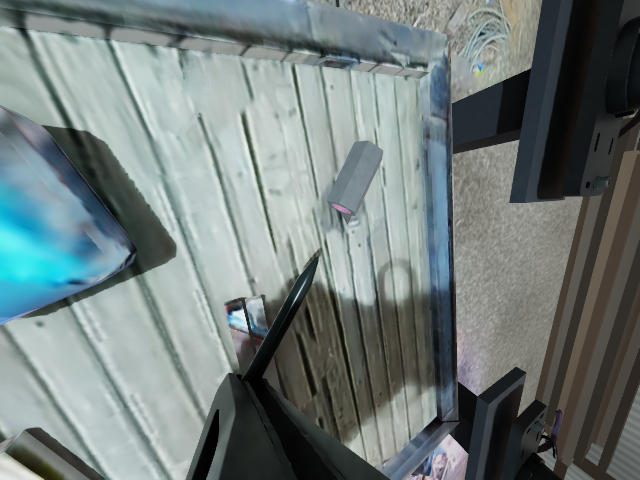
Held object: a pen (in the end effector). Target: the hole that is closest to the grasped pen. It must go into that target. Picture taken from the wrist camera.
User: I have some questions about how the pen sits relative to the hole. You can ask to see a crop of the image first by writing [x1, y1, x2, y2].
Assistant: [250, 160, 420, 330]
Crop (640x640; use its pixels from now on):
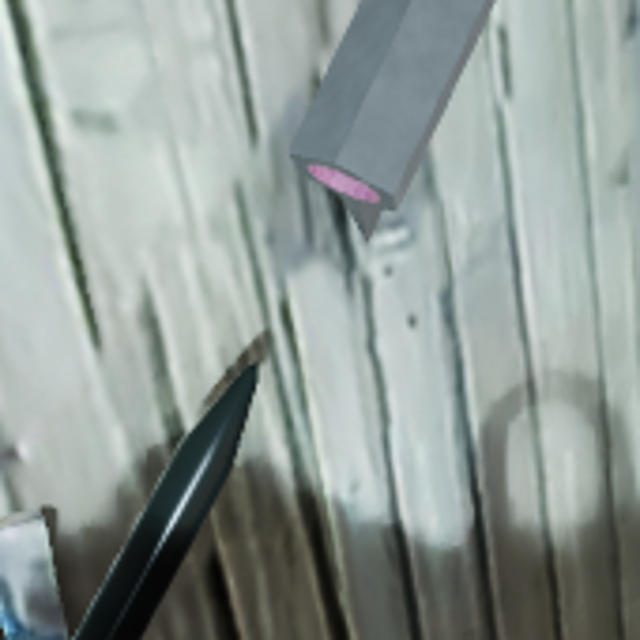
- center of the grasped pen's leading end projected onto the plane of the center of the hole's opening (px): [344, 178]
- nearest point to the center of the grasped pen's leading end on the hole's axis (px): [260, 359]
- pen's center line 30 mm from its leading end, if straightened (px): [158, 570]
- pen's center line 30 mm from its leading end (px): [144, 570]
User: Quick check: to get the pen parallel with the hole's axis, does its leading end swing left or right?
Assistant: left
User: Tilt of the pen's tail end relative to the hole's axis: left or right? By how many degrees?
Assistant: left, 3°
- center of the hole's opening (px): [343, 183]
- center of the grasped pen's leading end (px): [258, 359]
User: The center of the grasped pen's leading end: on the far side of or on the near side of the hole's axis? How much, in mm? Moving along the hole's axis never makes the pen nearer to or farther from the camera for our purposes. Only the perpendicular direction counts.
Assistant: Hard to tell from this view: somewhere between 5.0 mm to the near side and 5.0 mm to the far side. A closer look or another angle would help.
